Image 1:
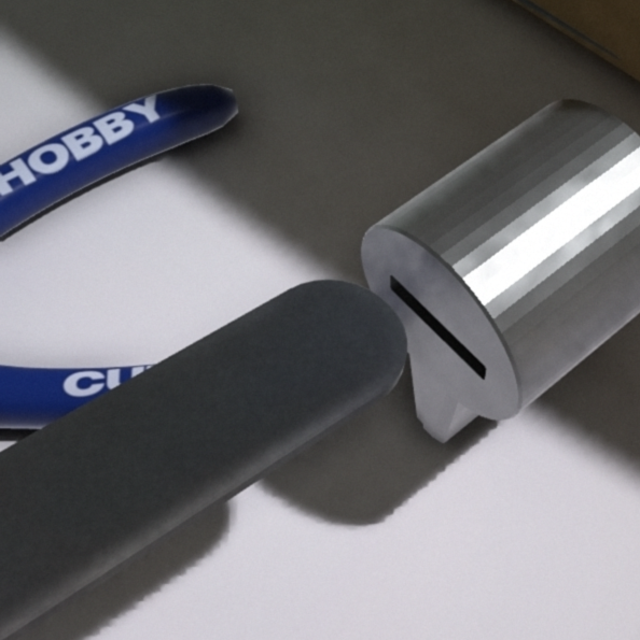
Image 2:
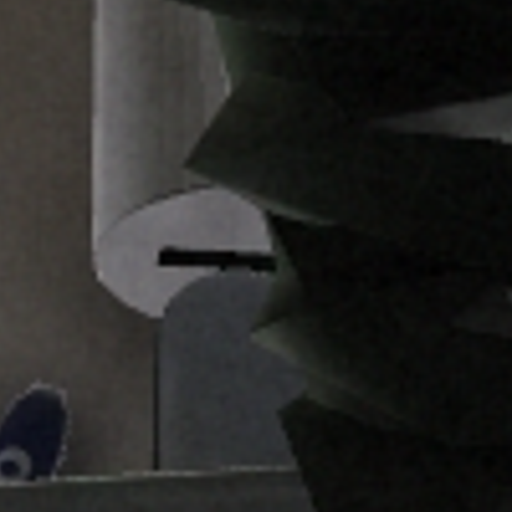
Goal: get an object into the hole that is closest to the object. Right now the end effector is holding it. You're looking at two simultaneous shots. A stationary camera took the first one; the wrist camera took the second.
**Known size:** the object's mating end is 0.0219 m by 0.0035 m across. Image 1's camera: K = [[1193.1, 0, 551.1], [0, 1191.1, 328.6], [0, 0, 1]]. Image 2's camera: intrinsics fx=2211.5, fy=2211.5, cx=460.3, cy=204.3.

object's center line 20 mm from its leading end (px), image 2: (250, 419)
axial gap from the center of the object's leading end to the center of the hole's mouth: 8.0 mm
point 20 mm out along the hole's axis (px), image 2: (255, 407)
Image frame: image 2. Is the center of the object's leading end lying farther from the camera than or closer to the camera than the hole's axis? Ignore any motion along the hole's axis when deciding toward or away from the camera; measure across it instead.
closer
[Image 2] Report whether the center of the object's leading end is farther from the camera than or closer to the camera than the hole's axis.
closer
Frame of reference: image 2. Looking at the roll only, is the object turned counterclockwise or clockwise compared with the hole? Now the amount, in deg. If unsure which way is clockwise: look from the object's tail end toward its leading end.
clockwise, 3°
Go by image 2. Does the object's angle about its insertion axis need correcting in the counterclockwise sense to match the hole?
Yes.
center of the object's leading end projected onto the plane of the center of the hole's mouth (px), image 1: (428, 282)
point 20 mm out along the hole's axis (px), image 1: (342, 399)
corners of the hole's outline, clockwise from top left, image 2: (160, 247), (345, 257), (337, 275), (155, 265)
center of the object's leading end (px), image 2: (246, 277)
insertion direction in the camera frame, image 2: [-0.08, -0.87, 0.49]
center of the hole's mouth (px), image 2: (250, 261)
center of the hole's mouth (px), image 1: (437, 327)
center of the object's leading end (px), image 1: (389, 310)
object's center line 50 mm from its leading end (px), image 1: (96, 488)
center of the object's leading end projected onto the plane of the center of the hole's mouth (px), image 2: (244, 218)
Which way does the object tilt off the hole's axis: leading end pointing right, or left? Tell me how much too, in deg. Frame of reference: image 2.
0°
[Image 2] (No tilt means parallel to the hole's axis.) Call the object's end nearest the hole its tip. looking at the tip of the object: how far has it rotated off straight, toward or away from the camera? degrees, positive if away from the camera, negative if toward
+8°
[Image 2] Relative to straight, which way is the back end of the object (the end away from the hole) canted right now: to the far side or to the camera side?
Camera side
